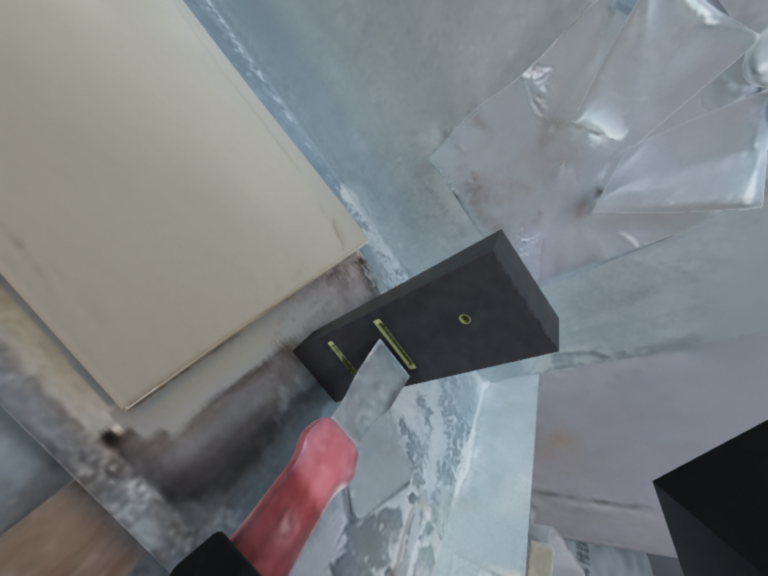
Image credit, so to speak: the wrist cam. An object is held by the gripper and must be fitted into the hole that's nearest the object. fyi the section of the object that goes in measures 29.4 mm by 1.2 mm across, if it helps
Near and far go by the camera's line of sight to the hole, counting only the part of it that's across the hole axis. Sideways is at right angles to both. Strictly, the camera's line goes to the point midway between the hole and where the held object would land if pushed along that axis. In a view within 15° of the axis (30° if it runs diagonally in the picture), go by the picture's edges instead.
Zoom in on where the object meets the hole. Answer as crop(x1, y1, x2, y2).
crop(240, 250, 560, 570)
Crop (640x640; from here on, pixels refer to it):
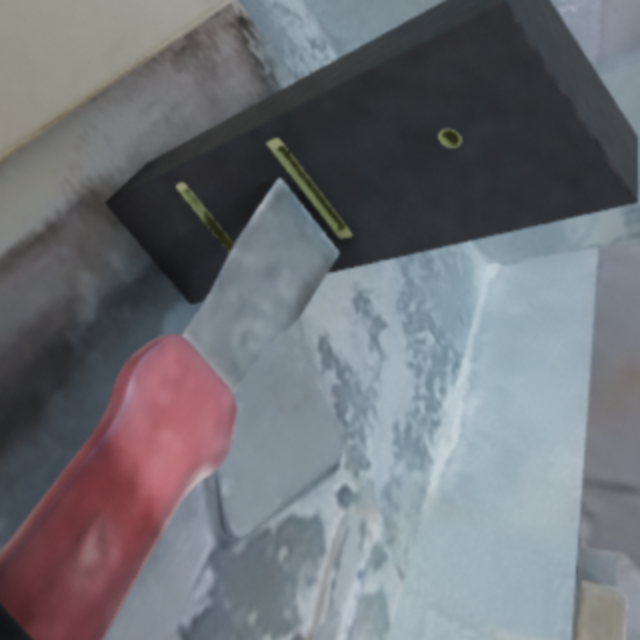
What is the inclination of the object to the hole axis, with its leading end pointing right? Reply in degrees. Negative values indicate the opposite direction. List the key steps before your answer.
Leading end at (309, 214)
50 mm back along its center line: (217, 354)
If it were straight, that would be at (219, 356)
The difference has a component of 3.3 px left
At about 4.37 px/mm, that's 3.3 / 4.37 = 0.8 mm
Its back end leans asin(0.8 / 50) = 1° that way, so its leading end points right
Answer: 1
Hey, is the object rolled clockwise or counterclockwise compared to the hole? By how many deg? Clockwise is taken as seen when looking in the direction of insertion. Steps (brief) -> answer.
Across its leading end, its midline runs from (279, 177) to (339, 250)
Matched to the hole, that would run from (281, 177) to (337, 251)
So it's rolled about 3° counterclockwise
Answer: counterclockwise, 3°
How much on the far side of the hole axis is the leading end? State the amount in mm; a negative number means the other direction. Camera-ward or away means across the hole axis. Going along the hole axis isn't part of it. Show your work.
Leading end at (309, 214), hole at (310, 189)
Gap along the axis ≈ 5.5 mm
Pushed straight in, it lands at (317, 202)
Its miss has a component of 6.6 px farther from the camera
Scale that way ≈ 2.21 px/mm
Offset = 6.6 / 2.21 = 3.0 mm
Answer: 3.0
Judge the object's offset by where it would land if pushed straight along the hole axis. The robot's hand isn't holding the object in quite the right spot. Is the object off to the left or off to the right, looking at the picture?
It's off to the right.
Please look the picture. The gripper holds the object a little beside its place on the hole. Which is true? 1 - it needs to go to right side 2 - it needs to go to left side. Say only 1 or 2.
2
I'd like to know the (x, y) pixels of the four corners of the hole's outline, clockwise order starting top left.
(272, 149), (282, 144), (347, 228), (335, 232)
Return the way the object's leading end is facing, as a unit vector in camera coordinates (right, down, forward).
[0.46, -0.47, 0.75]
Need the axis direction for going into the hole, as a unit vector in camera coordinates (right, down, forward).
[0.45, -0.48, 0.76]
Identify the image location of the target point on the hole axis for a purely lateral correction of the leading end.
(302, 201)
